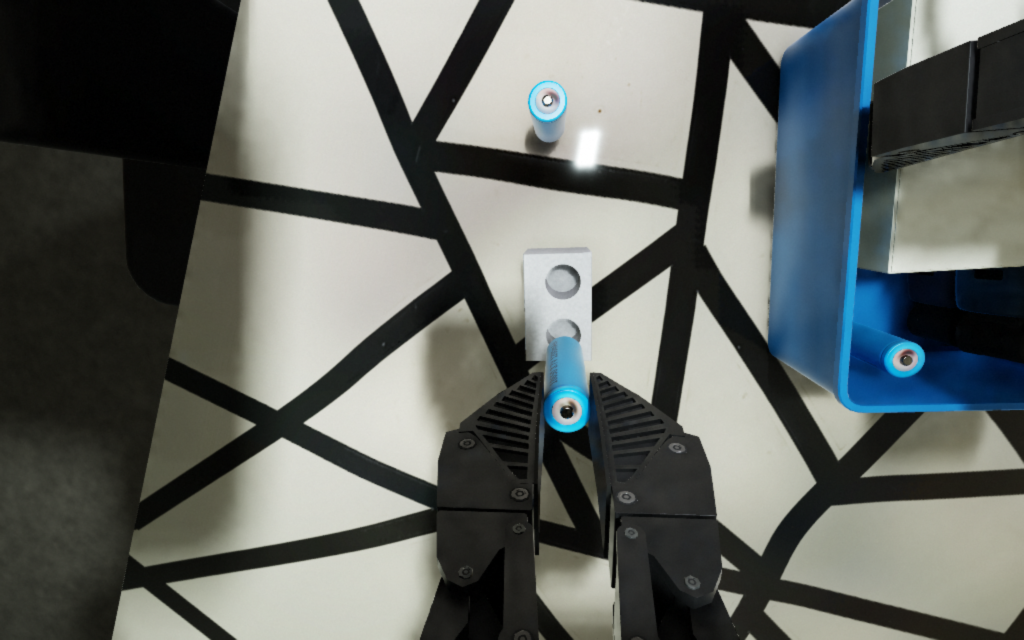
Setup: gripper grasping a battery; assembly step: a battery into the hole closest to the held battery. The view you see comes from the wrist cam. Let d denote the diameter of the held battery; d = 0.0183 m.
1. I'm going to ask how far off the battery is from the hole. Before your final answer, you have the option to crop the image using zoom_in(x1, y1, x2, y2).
zoom_in(520, 310, 640, 430)
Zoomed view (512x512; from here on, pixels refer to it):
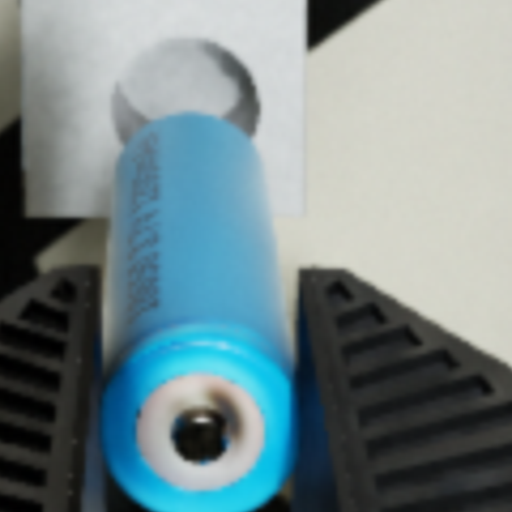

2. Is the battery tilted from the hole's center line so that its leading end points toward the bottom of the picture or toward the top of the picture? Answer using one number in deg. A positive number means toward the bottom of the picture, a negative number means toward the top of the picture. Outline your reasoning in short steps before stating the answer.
Leading end at [189, 183]
50 mm back along its center line: [196, 355]
If it were straight, that would be at [197, 326]
The difference has a component of 29.7 px toward the bottom of the picture
At about 9.88 px/mm, that's 29.7 / 9.88 = 3.0 mm
Its rear end leans asin(3.0 / 50) = 3° that way, so its leading end points toward the top of the picture
So: -3

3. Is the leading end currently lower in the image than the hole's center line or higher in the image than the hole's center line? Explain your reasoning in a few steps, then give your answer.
Leading end at [189, 183], hole at [185, 109]
Gap along the axis ≈ 25.8 mm
Pushed straight in, it lands at [186, 129]
Its miss has a component of 20.7 px toward the bottom of the picture
Scale that way ≈ 7.4 px/mm
Offset = 20.7 / 7.4 = 2.8 mm
So: lower
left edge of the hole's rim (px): [111, 107]
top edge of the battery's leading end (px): [191, 110]
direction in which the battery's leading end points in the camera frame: [0.09, -0.27, 0.96]
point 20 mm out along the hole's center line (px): [187, 148]
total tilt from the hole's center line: 3°
